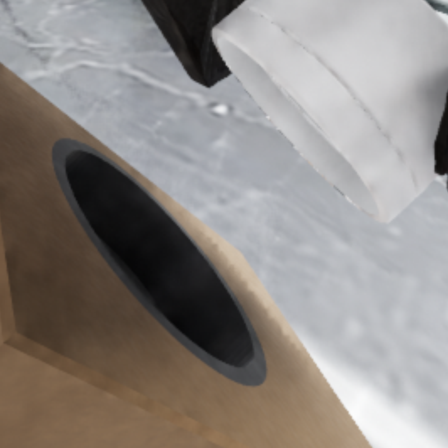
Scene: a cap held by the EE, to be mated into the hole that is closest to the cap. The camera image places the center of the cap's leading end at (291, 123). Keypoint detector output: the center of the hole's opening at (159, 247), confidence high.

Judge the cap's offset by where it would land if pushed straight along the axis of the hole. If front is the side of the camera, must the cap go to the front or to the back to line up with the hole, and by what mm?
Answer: To the back, 2 mm.
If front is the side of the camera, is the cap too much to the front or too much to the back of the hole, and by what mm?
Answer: Too much to the front, 2 mm.
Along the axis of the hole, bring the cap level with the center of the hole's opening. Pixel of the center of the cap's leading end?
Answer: (160, 254)
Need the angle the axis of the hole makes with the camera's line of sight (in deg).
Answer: 75
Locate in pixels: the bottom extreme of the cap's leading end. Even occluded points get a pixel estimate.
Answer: (382, 224)
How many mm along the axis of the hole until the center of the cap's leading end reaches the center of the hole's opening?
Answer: 23 mm
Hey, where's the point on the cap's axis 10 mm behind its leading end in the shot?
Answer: (349, 72)
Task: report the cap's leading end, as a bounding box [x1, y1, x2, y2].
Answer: [210, 29, 388, 224]
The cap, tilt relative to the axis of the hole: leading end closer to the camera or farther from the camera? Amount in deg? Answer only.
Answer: 5 degrees closer
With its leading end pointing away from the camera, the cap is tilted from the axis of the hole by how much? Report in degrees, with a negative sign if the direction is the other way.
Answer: -5
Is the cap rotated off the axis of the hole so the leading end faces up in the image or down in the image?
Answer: up
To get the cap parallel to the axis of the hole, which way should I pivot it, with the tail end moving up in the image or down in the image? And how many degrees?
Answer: 3 degrees up
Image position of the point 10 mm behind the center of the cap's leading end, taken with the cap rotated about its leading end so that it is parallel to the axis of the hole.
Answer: (347, 67)
